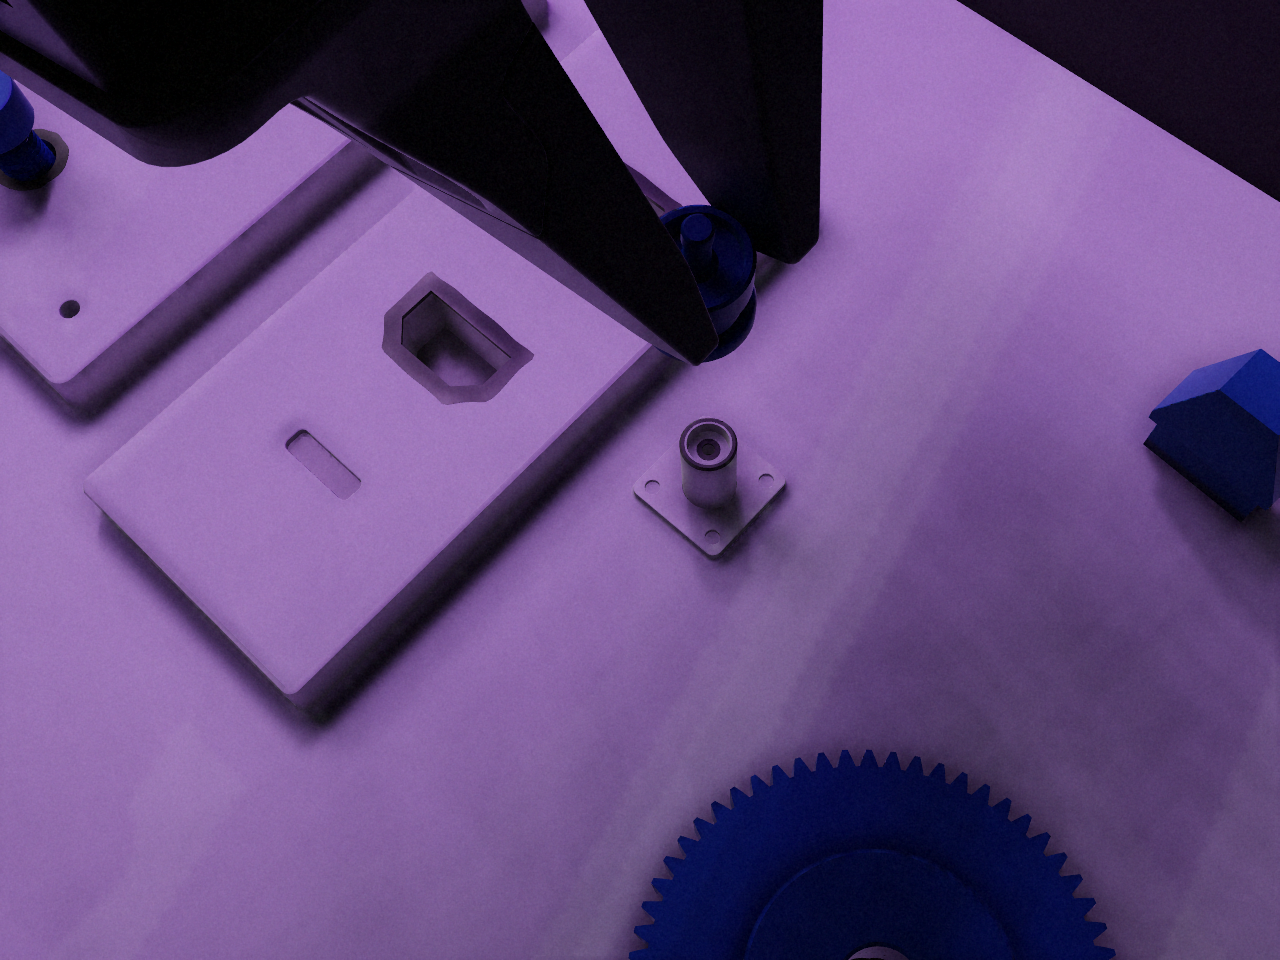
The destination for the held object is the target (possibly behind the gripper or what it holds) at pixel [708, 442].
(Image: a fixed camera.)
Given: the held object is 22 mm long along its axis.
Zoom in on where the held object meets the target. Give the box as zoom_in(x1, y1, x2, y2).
zoom_in(500, 190, 880, 570)
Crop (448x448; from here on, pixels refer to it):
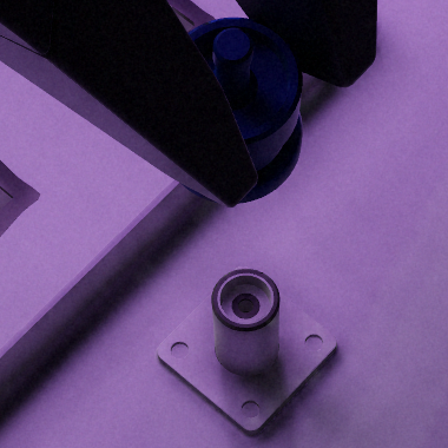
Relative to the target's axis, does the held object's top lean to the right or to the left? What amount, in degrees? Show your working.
Bottom at [232, 142]
20 mm back along its center line: [232, 55]
If it were straight, that would be at [228, 33]
The difference has a component of 3.1 px to the right
At about 10.7 px/mm, that's 3.1 / 10.7 = 0.3 mm
Its top leans asin(0.3 / 20) = 1° that way, so its bottom points to the left
=> 1 degree right
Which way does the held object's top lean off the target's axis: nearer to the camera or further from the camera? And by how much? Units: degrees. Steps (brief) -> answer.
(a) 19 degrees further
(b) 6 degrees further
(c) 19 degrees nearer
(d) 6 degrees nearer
If it were straight, the held object would be seen about 30° from end-on
It's seen about 24° from end-on
Its top leans 30 - 24 = 6° nearer to the camera, so its bottom points further from the camera
=> d
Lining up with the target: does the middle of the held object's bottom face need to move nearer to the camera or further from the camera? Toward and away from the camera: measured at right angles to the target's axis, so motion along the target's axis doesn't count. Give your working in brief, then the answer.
Bottom at [232, 142], target at [245, 298]
Gap along the axis ≈ 30.6 mm
Pushed straight on, it lands at [237, 268]
Its miss has a component of 30.0 px further from the camera
Scale that way ≈ 7.39 px/mm
Offset = 30.0 / 7.39 = 4.1 mm
=> Nearer
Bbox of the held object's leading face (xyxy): [164, 79, 301, 206]
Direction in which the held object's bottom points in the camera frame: [0.04, 0.28, 0.96]
